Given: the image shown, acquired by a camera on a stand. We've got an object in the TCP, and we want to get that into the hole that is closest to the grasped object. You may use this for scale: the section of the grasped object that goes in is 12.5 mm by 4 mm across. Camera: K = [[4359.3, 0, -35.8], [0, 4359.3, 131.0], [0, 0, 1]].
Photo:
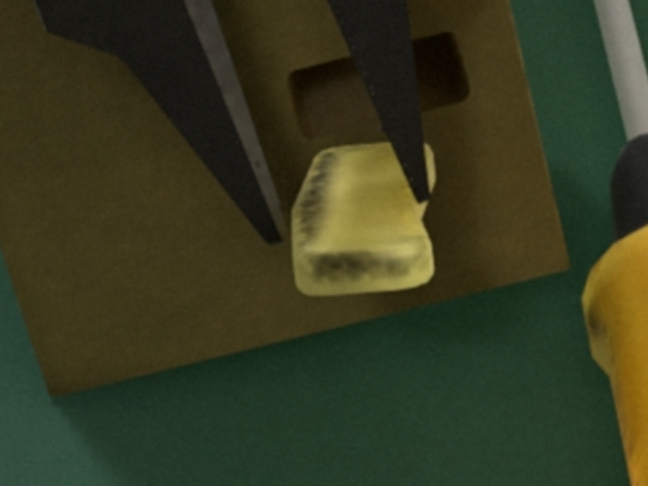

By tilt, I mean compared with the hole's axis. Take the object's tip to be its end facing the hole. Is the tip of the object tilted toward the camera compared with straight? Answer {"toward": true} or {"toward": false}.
{"toward": false}
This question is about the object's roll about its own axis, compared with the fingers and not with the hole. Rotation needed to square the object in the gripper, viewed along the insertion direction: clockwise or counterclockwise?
Counterclockwise
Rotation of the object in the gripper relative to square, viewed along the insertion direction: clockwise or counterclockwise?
Clockwise
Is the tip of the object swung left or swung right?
It's swung right.
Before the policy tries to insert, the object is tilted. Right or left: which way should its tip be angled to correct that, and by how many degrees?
Left, 7 degrees
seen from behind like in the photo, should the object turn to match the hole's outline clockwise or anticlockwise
anticlockwise
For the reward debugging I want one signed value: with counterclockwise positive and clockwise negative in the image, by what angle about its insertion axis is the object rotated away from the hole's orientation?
-6°
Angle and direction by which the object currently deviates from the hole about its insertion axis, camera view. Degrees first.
6° clockwise
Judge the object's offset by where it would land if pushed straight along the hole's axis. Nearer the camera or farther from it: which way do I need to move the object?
Nearer the camera.
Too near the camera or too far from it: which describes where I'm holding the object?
Too far from it.
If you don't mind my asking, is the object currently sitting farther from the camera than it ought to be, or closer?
farther
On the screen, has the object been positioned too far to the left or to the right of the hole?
It has been positioned too far to the left.
